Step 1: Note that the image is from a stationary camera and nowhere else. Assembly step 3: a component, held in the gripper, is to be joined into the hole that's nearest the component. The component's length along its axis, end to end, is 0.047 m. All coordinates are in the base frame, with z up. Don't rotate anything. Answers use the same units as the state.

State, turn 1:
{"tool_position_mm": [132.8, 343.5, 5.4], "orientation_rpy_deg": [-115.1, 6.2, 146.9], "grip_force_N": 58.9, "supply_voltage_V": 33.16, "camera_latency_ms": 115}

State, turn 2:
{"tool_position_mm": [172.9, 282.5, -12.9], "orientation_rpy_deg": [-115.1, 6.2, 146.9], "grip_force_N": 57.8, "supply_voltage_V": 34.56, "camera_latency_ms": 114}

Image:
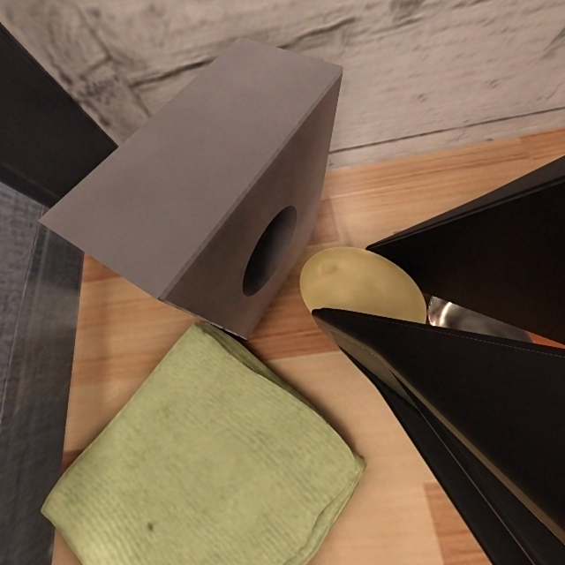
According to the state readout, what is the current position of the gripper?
[172.9, 282.5, -12.9]

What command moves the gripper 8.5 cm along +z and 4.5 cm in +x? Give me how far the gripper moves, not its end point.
[45.0, 0.0, 85.0]
